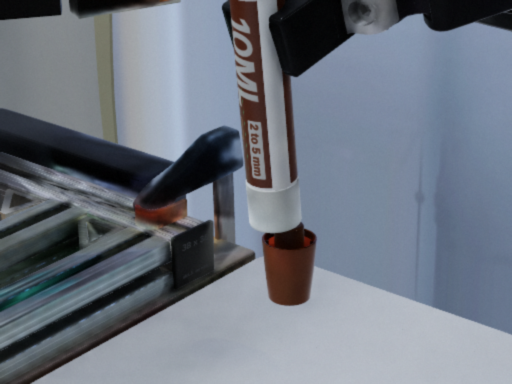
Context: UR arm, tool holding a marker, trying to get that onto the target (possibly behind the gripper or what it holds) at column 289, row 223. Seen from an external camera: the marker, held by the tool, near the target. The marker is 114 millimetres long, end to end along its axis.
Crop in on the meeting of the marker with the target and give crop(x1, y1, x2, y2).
crop(200, 100, 360, 260)
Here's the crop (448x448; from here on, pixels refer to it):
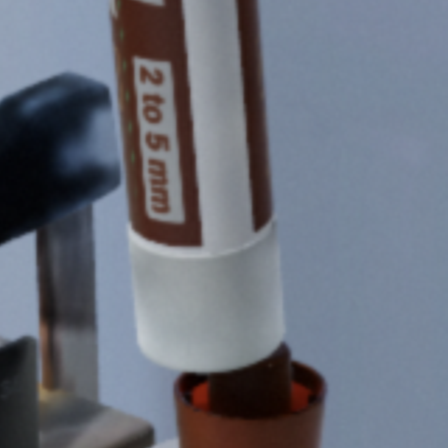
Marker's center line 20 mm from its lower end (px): (199, 190)
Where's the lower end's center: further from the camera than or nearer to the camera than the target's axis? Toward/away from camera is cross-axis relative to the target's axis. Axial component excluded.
Nearer
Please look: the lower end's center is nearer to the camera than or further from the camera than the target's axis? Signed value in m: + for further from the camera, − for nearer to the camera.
-0.004
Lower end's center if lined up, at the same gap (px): (249, 325)
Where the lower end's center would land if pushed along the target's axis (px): (211, 359)
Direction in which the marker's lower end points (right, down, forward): [0.08, 0.88, 0.46]
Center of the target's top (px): (249, 346)
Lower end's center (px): (211, 337)
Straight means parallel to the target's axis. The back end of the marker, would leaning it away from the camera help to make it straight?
Yes
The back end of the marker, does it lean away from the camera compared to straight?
No
